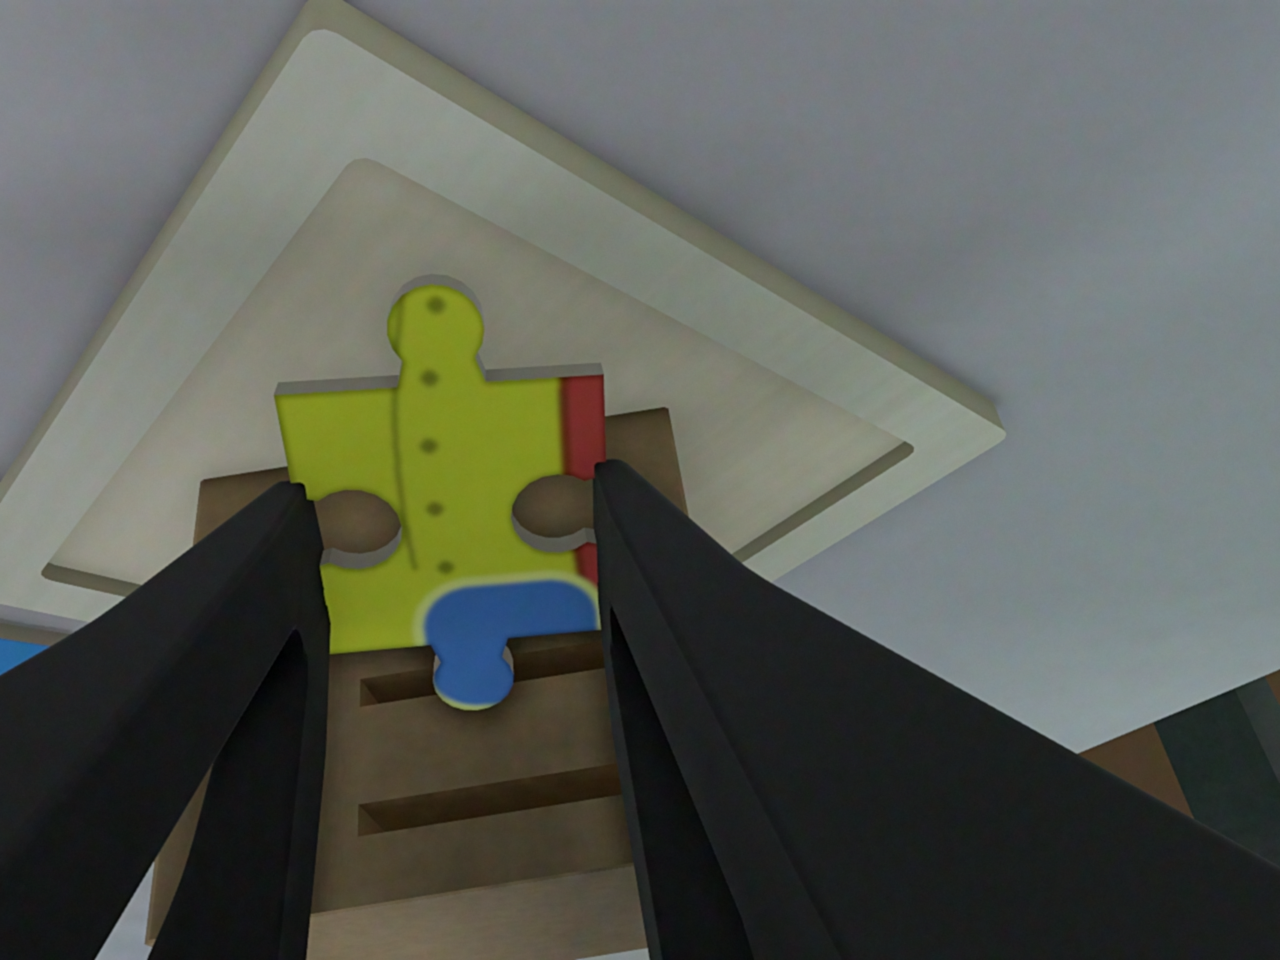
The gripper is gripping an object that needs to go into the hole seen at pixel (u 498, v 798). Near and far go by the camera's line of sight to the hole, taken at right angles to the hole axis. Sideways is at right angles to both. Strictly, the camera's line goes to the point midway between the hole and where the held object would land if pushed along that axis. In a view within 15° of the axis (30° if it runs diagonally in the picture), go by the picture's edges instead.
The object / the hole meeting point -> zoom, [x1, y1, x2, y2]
[30, 190, 800, 960]
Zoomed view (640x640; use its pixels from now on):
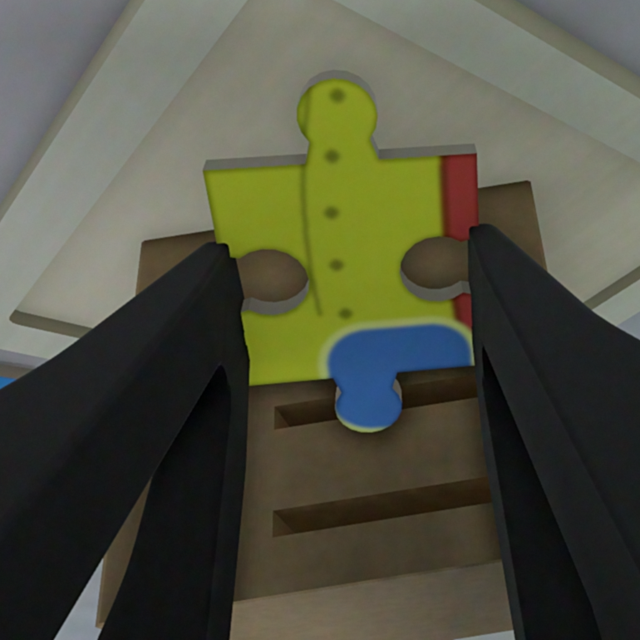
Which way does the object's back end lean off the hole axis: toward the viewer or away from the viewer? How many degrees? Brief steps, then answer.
Leading end at [371, 425]
30 mm back along its center line: [349, 223]
If it were straight, that would be at [309, 311]
The difference has a component of 75.1 px away from the viewer
At about 7.6 px/mm, that's 75.1 / 7.6 = 9.9 mm
Its back end leans asin(9.9 / 30) = 19° that way, so its leading end points toward the viewer
=> 19 degrees away
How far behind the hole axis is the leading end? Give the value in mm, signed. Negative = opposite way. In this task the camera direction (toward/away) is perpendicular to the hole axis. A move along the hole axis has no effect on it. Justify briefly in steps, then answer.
Leading end at [371, 425], hole at [389, 505]
Gap along the axis ≈ 3.0 mm
Pushed straight in, it lands at [376, 434]
Its miss has a component of 67.4 px away from the viewer
Scale that way ≈ 7.19 px/mm
Offset = 67.4 / 7.19 = 9.4 mm
=> 9.4
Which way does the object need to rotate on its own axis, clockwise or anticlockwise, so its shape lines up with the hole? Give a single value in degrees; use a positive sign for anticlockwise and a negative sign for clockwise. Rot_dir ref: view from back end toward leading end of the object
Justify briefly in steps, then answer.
Across its leading end, its midline runs from [346, 427] to [395, 422]
Matched to the hole, that would run from [346, 427] to [395, 423]
So it's rolled about 1° anticlockwise
=> -1
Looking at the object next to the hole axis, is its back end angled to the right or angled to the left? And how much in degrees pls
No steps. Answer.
17 degrees right
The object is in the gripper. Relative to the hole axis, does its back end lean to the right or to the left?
right
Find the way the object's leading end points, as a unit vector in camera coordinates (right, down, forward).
[0.01, 0.86, 0.51]
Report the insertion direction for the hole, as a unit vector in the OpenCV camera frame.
[0.08, 0.56, 0.83]
